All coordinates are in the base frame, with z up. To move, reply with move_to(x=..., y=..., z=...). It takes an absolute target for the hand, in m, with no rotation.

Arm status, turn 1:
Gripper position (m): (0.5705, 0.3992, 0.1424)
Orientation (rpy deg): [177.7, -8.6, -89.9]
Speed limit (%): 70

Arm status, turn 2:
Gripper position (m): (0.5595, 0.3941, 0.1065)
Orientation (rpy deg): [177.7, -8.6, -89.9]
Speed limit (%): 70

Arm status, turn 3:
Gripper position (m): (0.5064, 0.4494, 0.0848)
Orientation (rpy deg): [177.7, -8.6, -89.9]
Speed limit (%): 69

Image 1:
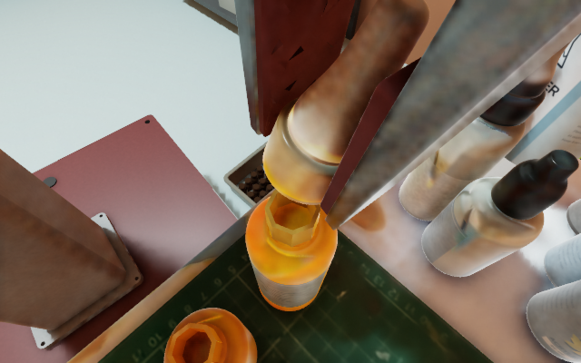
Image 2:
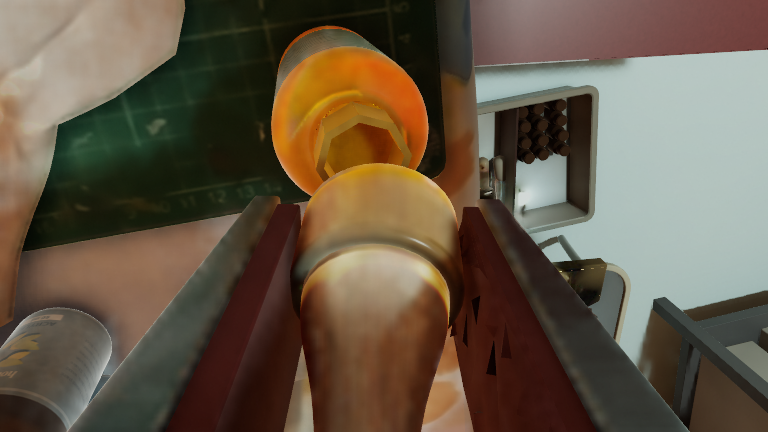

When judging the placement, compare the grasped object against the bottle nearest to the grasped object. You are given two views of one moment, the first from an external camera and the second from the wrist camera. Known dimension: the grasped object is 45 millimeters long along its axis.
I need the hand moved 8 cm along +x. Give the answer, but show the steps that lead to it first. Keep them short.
Now at (0.5064, 0.4494, 0.0848)
Move by (0.0800, 0.0000, 0.0000)
x: 0.5064 + 0.0800 = 0.5864
y: 0.4494 + 0.0000 = 0.4494
z: 0.0848 + 0.0000 = 0.0848
=> move_to(x=0.5864, y=0.4494, z=0.0848)

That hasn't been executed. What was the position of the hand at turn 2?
(0.5595, 0.3941, 0.1065)

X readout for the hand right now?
0.5064
